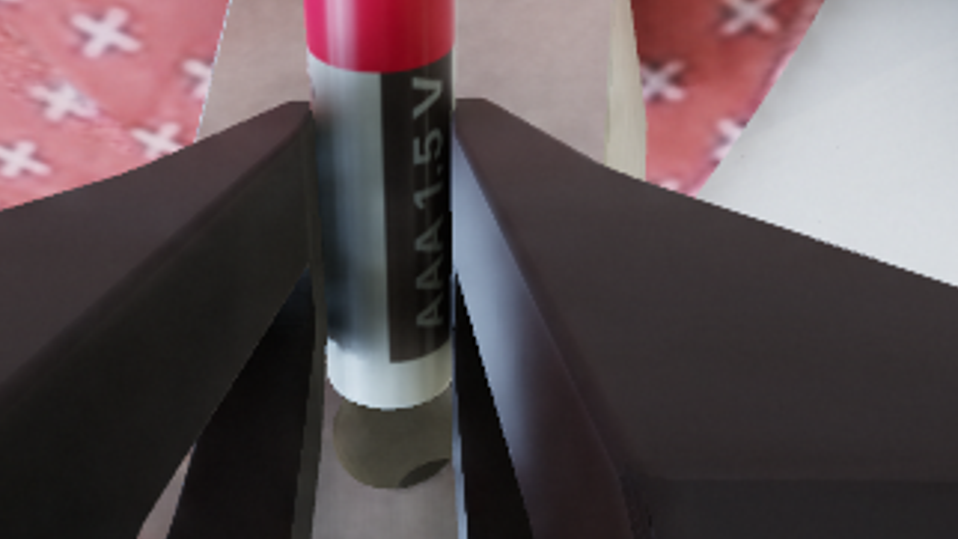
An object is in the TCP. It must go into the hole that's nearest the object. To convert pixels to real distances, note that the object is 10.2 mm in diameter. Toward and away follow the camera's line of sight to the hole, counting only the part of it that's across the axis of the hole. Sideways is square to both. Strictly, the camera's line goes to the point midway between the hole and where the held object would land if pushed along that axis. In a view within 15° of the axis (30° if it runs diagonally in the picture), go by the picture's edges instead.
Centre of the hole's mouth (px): (397, 426)
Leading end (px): (391, 372)
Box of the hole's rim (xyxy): [332, 366, 464, 489]
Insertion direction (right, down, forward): [0.26, 0.53, 0.81]
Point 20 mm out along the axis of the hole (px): (331, 303)
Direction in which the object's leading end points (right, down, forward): [0.04, 0.82, 0.58]
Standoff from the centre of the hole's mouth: 4.5 mm
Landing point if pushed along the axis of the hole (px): (404, 397)
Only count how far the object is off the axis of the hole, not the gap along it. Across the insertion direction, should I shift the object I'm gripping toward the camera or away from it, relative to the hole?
I should shift it toward the camera.
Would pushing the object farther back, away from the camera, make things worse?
Yes
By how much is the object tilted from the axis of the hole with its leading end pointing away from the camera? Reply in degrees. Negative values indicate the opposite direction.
-15.8
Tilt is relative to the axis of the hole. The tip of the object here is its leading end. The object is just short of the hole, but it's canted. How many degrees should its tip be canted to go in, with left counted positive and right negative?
-19.3°
